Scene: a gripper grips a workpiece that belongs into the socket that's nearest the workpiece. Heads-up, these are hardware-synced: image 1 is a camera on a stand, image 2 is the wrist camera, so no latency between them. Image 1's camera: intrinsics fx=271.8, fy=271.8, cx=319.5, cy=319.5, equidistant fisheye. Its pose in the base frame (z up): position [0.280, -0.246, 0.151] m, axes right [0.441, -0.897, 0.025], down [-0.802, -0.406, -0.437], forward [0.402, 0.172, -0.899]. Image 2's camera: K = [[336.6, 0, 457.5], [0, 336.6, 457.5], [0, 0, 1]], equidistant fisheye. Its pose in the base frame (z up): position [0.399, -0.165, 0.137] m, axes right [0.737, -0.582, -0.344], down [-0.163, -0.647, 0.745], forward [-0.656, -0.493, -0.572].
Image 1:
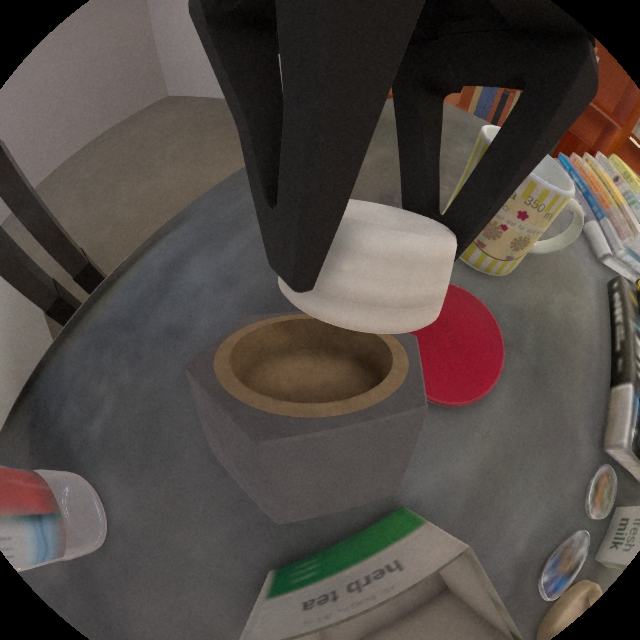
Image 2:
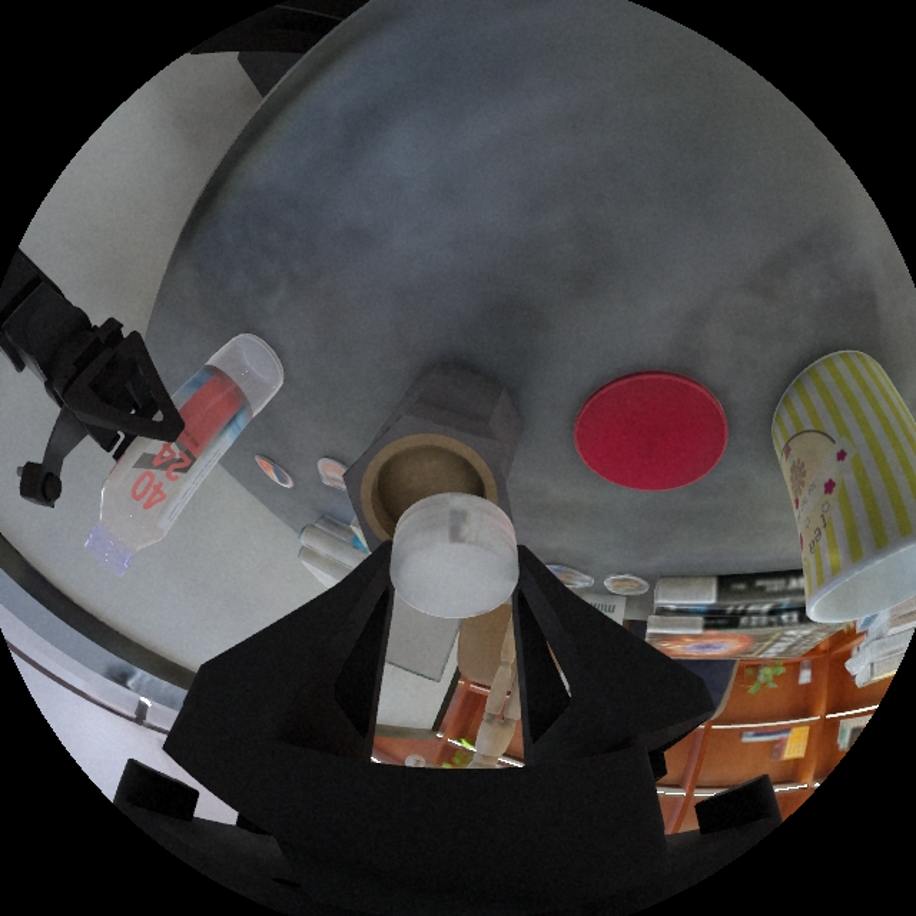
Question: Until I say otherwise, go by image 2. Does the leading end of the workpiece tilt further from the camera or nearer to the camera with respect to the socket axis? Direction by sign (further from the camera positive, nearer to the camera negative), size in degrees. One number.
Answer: -11
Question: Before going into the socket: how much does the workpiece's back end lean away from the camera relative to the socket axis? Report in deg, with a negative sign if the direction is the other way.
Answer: 11
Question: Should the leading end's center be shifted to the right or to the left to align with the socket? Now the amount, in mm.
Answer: left, 11.3 mm
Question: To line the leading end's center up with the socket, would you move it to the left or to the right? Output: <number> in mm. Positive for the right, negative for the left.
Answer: -11.3
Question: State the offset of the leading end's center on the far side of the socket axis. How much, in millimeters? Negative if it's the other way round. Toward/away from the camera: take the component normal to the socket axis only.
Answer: 5.7
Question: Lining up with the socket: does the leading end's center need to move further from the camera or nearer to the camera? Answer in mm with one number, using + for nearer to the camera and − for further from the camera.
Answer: 5.7
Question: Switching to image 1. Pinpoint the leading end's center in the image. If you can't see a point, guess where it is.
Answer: (360, 289)
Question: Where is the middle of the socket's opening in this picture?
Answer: (311, 350)
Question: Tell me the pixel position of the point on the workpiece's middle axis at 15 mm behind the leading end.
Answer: (371, 232)
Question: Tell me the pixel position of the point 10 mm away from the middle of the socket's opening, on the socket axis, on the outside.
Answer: (311, 317)
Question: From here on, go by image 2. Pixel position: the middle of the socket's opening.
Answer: (428, 501)
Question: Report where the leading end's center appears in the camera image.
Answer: (454, 540)
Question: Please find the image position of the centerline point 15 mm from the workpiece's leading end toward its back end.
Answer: (454, 571)
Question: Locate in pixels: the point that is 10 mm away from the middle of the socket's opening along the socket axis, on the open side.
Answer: (425, 512)
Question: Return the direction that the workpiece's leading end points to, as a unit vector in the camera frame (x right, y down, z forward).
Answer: [0.00, -0.45, 0.89]
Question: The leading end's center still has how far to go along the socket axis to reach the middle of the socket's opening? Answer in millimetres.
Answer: 18.0 mm
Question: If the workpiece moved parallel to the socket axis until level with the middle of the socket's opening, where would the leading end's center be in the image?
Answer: (455, 517)
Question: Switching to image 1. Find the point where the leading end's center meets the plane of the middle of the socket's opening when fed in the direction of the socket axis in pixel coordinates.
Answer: (355, 350)
